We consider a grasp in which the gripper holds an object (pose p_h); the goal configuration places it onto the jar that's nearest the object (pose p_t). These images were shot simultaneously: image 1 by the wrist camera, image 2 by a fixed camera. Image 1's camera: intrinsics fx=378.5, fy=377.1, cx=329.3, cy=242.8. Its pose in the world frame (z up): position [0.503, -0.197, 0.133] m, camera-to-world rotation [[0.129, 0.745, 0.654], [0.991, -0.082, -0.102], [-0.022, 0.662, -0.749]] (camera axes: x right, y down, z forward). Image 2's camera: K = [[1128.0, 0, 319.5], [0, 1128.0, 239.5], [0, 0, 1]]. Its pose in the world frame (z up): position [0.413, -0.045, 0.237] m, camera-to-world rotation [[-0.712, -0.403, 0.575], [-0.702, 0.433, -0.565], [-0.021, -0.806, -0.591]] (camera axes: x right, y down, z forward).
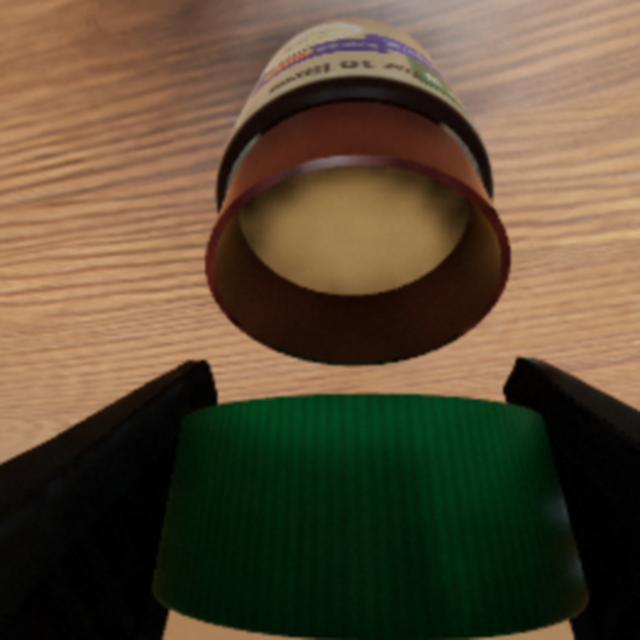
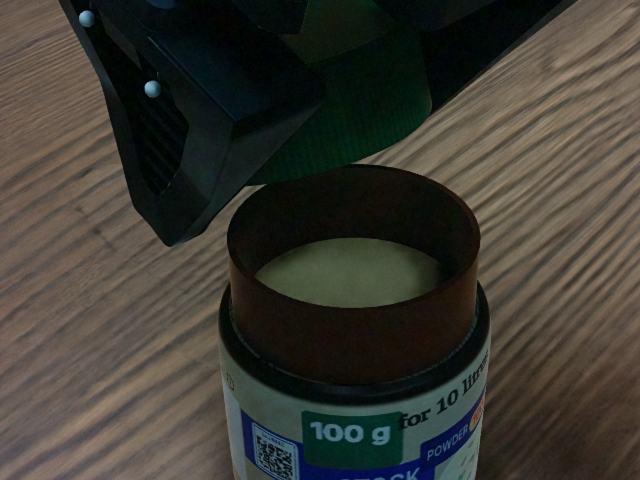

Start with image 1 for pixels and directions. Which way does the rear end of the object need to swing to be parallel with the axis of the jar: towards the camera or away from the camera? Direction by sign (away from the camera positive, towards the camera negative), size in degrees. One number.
-15

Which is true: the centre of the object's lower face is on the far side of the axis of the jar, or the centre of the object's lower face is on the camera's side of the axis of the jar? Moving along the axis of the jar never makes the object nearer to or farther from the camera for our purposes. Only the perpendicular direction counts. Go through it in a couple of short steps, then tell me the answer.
Image 1: leading end at [357, 428], jar at [355, 287]
Image 2: leading end at [289, 128], jar at [353, 231]
Let g be the gap along the axis, d the offset away from image 1's camera, and s the offset to the right in image 1
s ≈ -0.5 mm
In image 1 it looks 28.4 mm out along the axis: 0.75 g + 0.67 d = 28.4
In image 2 it looks -14.9 mm across the axis (right is positive): -0.68 d - 0.73 s = -14.9
Solving: g = 17.8 mm, d = 22.4 mm
Answer: far side

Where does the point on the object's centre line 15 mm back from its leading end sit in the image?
[360, 519]

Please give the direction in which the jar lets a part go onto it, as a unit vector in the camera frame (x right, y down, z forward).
[0.02, -0.66, 0.75]

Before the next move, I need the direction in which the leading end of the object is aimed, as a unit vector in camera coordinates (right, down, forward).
[0.00, -0.84, 0.55]

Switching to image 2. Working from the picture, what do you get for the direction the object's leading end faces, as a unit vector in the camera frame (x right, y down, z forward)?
[0.20, 0.89, 0.41]

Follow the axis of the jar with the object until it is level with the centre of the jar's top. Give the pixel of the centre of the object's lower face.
[292, 192]

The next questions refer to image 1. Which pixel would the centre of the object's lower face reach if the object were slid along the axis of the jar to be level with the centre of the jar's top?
[355, 350]

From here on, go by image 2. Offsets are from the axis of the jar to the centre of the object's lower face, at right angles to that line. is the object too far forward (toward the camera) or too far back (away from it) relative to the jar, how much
too far back, 17.2 mm

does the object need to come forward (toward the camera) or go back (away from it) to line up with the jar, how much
forward, 17.2 mm

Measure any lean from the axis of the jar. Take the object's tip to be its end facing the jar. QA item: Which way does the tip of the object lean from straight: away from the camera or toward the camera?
The tip leans 12° toward the camera.

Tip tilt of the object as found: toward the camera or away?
As found, the tip is tilted 12° toward the camera.
